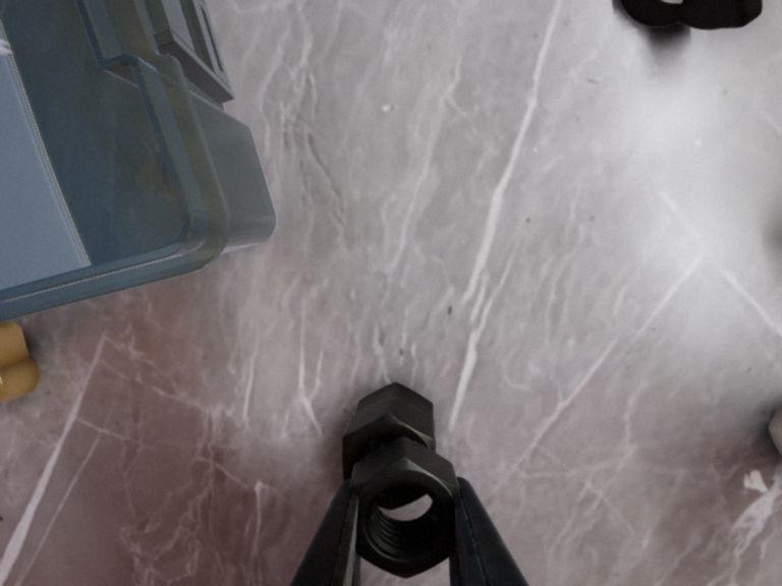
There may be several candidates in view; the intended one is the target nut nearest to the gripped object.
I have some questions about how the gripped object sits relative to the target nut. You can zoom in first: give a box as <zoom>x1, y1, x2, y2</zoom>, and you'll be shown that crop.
<zoom>280, 370, 490, 580</zoom>
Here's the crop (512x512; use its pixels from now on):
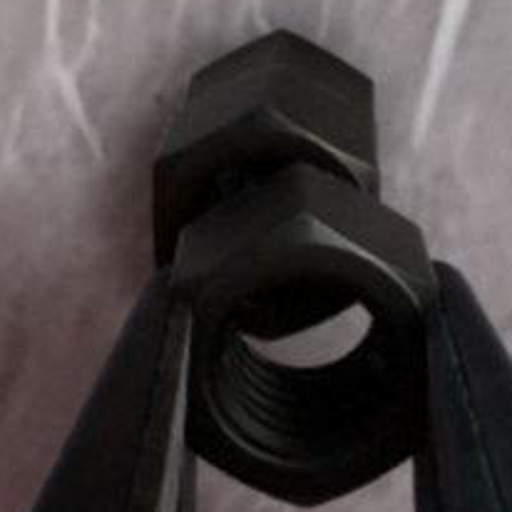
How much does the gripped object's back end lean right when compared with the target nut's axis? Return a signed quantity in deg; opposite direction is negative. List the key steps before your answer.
Leading end at (302,290)
10 mm back along its center line: (304,350)
If it were straight, that would be at (295,359)
The difference has a component of 7.1 px right
At about 11.32 px/mm, that's 7.1 / 11.32 = 0.6 mm
Its back end leans asin(0.6 / 10) = 3° that way, so its leading end points left
Answer: +3
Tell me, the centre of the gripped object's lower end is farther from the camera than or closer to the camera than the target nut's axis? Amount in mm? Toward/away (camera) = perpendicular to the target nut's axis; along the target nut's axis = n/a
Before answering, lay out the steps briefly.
Leading end at (302,290), target nut at (264,232)
Gap along the axis ≈ 4.1 mm
Pushed straight on, it lands at (304,264)
Its miss has a component of 26.4 px farther from the camera
Scale that way ≈ 8.94 px/mm
Offset = 26.4 / 8.94 = 3.0 mm
Answer: farther, 3.0 mm
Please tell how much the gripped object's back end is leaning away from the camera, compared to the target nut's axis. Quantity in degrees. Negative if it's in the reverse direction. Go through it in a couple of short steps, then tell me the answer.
Leading end at (302,290)
10 mm back along its center line: (304,350)
If it were straight, that would be at (295,359)
The difference has a component of 10.4 px closer to the camera
At about 10.15 px/mm, that's 10.4 / 10.15 = 1.0 mm
Its back end leans asin(1.0 / 10) = 6° that way, so its leading end points farther from the camera
Answer: -6
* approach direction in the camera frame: [0.09, -0.15, 0.98]
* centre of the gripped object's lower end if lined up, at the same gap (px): (260,255)
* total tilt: 7°
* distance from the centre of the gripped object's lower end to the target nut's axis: 5.4 mm
